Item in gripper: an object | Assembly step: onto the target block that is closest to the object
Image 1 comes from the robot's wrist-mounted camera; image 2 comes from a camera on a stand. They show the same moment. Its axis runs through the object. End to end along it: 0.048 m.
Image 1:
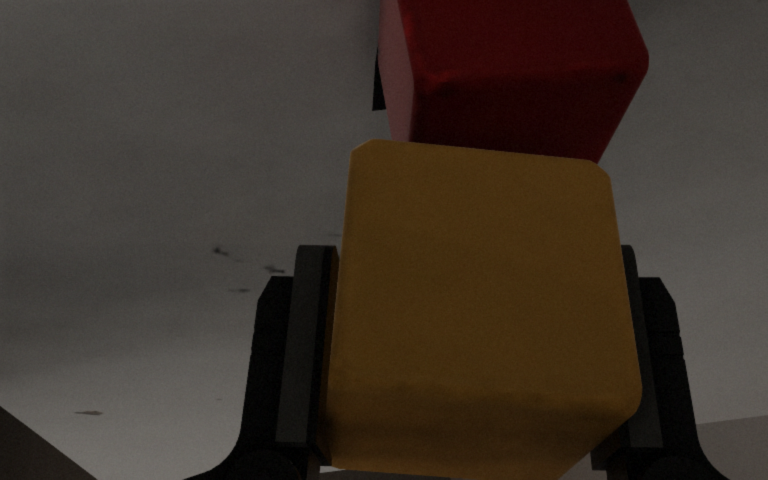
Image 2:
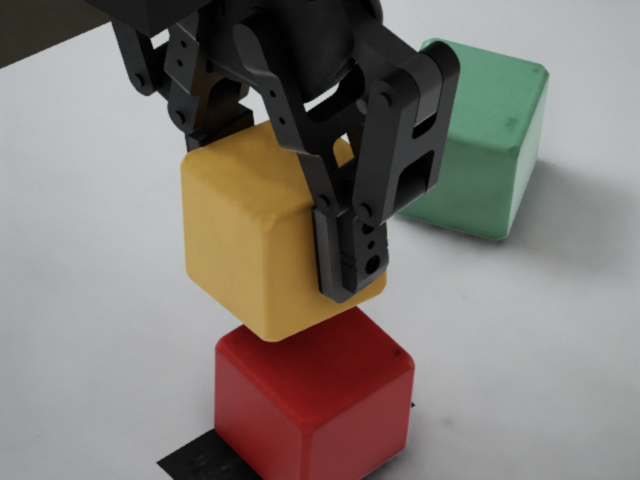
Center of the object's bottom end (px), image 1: (459, 217)
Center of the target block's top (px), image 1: (515, 144)
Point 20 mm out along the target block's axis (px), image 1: (537, 223)
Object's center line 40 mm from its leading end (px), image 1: (461, 400)
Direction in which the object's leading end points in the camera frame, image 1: [0.05, -0.84, 0.54]
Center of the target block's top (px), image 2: (315, 349)
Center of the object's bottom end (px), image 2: (286, 285)
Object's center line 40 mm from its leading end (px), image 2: (283, 182)
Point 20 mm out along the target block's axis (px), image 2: (317, 308)
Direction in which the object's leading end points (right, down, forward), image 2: [0.01, 0.82, 0.58]
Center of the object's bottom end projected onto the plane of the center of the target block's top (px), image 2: (284, 319)
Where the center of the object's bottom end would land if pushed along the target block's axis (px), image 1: (444, 151)
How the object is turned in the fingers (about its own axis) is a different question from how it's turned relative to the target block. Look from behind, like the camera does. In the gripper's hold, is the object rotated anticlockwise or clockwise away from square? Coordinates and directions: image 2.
It's rotated clockwise by 8 degrees.
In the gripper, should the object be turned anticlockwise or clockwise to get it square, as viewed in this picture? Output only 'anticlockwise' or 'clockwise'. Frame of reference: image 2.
anticlockwise
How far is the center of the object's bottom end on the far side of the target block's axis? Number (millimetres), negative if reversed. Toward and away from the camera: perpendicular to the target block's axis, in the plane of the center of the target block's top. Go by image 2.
12.1
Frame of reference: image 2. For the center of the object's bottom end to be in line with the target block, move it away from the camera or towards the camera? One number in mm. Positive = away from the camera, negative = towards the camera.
-12.1
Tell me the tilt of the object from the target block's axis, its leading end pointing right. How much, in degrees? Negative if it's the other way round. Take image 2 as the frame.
3
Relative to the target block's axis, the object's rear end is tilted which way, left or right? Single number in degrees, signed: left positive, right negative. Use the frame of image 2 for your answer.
3
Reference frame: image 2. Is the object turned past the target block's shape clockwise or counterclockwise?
clockwise
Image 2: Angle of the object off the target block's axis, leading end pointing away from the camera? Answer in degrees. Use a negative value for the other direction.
-12
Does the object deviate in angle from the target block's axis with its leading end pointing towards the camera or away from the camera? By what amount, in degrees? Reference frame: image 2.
Towards, 12 degrees
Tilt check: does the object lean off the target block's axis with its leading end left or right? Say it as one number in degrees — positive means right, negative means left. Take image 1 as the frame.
9
